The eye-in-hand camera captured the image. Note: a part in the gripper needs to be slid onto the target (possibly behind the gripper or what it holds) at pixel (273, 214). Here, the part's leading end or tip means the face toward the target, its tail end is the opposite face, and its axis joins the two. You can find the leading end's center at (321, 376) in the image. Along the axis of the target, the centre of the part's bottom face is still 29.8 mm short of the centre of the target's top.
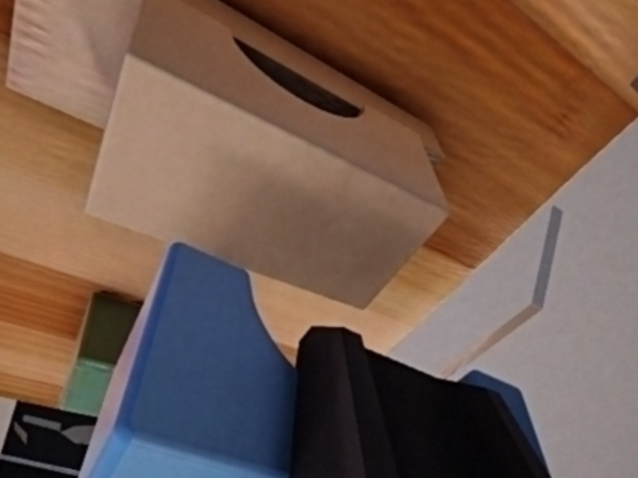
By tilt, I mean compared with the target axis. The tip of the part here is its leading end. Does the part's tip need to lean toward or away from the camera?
It needs to lean toward the camera.
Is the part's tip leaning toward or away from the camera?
It's leaning away from the camera.
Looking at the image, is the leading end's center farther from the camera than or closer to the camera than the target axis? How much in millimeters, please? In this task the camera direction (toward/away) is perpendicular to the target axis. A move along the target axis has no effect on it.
10.8 mm farther
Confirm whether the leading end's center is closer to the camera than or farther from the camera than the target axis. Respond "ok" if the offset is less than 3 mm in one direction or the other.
Farther
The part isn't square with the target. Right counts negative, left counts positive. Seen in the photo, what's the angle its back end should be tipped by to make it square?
-5°
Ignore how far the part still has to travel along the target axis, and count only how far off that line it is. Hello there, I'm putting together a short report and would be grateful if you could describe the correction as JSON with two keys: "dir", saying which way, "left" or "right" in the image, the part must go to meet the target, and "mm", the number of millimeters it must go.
{"dir": "left", "mm": 5.3}
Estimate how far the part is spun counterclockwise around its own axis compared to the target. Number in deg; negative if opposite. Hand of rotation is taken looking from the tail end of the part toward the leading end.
0
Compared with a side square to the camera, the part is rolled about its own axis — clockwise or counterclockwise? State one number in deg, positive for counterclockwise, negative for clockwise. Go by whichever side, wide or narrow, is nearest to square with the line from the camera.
-32
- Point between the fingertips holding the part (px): (316, 424)
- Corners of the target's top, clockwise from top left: (122, 48), (455, 213), (364, 313), (80, 215)
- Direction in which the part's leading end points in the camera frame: [0.02, -0.76, 0.65]
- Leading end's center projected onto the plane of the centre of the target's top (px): (305, 256)
